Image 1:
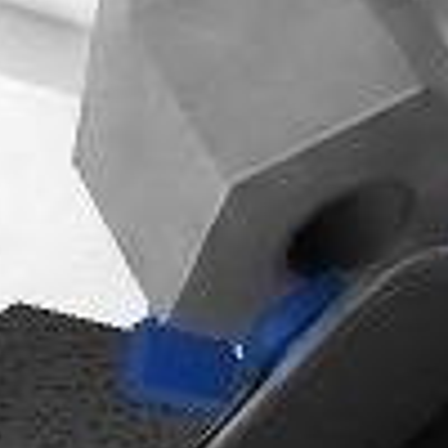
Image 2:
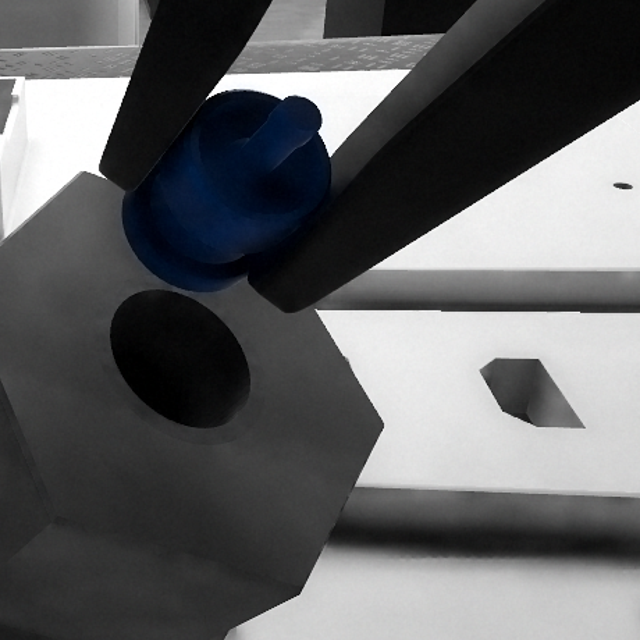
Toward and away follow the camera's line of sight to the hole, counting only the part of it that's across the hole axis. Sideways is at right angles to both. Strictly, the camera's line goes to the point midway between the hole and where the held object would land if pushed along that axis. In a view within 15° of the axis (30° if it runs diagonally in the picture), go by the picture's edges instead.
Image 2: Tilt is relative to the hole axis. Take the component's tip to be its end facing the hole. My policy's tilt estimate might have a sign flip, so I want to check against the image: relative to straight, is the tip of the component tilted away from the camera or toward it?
The tip is tilted away from the camera.

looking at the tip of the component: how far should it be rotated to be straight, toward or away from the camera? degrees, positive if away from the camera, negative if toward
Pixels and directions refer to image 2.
-17°

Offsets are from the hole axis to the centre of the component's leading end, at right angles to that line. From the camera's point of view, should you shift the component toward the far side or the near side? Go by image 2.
The near side

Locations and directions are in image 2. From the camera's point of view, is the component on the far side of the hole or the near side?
The far side

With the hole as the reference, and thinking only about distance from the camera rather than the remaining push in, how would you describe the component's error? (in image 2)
Further from the camera than the target

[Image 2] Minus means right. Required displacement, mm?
-8 mm
